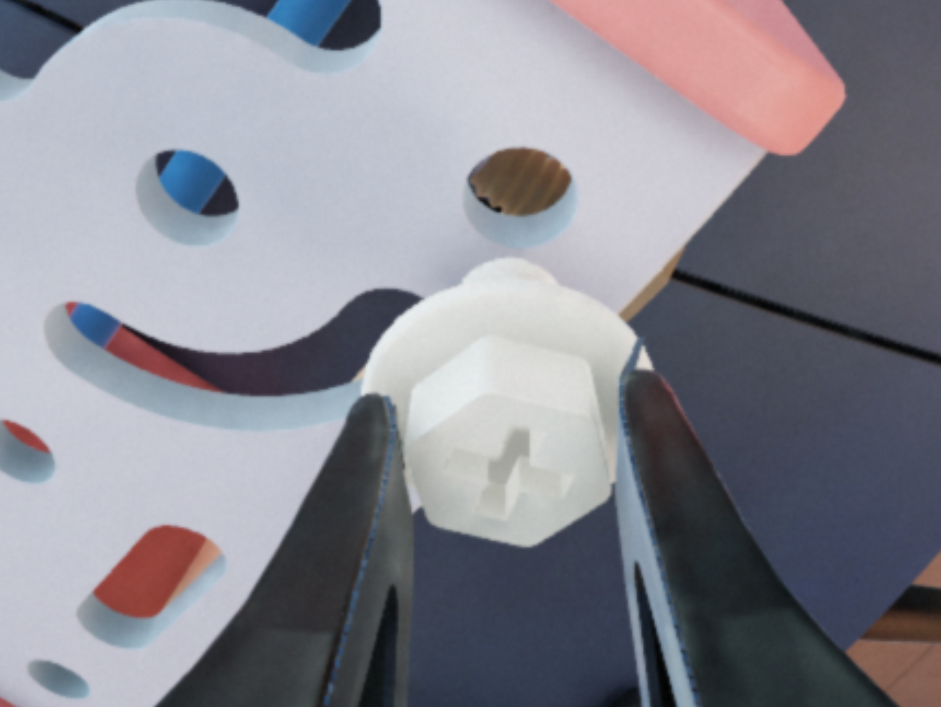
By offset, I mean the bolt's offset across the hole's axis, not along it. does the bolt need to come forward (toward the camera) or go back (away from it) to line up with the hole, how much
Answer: forward, 12.0 mm

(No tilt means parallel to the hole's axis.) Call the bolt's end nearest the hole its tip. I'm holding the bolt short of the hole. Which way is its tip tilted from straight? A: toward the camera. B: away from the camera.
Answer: B

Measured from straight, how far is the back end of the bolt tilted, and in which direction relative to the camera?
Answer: 3°, toward the camera

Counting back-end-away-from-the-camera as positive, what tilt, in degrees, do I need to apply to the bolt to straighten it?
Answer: 3 degrees

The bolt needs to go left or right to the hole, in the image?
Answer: Right

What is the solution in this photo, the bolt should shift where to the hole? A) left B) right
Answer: B
